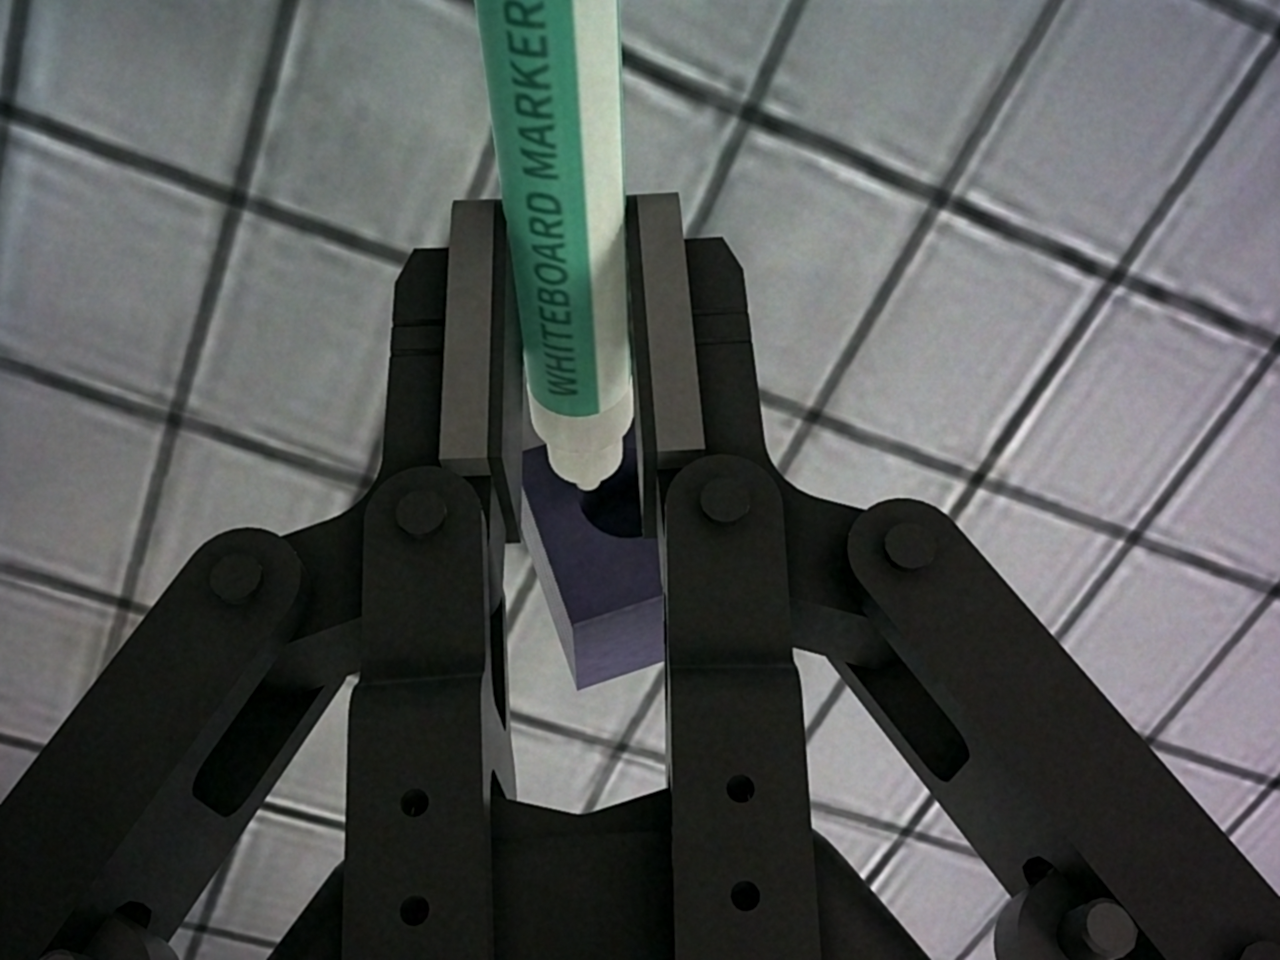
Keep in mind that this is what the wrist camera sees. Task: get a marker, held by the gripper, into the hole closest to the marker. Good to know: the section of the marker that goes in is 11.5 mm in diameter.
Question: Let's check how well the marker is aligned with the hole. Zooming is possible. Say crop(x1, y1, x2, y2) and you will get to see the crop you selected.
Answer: crop(410, 270, 720, 580)
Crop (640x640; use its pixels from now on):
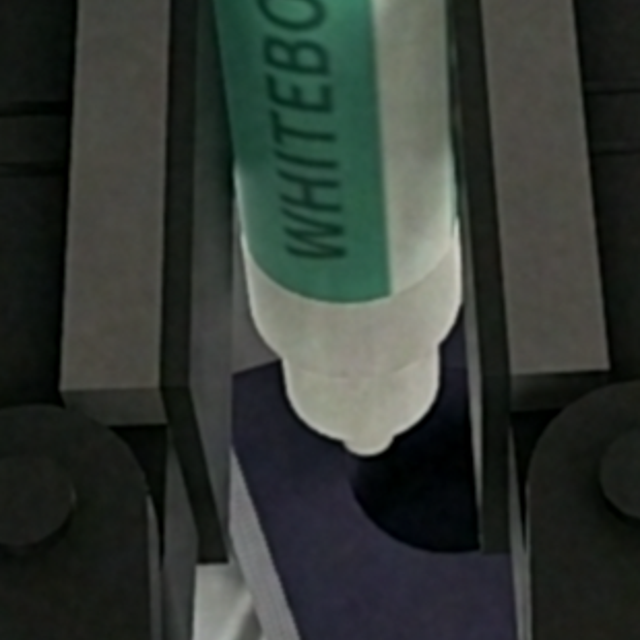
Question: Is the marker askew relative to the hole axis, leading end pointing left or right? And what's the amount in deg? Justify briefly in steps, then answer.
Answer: Leading end at (368,447)
30 mm back along its center line: (347,194)
If it were straight, that would be at (361,246)
The difference has a component of 15.4 px left
At about 15.07 px/mm, that's 15.4 / 15.07 = 1.0 mm
Its tail end leans asin(1.0 / 30) = 2° that way, so its leading end points right
So: 2 deg right
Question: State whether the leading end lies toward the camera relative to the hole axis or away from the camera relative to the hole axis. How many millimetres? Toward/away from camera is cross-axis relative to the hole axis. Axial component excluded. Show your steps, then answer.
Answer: Leading end at (368,447), hole at (449,458)
Gap along the axis ≈ 2.0 mm
Pushed straight in, it lands at (368,459)
Its miss has a component of 0.2 px toward the camera
Scale that way ≈ 11.63 px/mm
Offset = 0.2 / 11.63 = 0.0 mm
So: 0.0 mm
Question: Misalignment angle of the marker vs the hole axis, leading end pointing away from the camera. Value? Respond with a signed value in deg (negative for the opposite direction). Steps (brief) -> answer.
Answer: If it were straight, the marker would be seen about 26° from end-on
It's seen about 34° from end-on
Its tail end leans 34 - 26 = 8° away from the camera, so its leading end points toward the camera
So: -8
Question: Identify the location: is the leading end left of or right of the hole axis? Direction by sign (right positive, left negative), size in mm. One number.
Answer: -6.3
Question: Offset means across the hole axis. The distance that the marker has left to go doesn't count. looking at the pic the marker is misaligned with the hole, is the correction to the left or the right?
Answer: to the right
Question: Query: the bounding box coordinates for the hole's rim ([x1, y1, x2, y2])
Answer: [345, 367, 553, 553]
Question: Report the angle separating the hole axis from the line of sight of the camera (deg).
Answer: 26
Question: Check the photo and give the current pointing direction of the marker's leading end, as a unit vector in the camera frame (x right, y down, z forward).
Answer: [0.01, 0.57, 0.82]
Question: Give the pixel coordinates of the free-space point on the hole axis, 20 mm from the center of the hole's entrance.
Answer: (453,333)
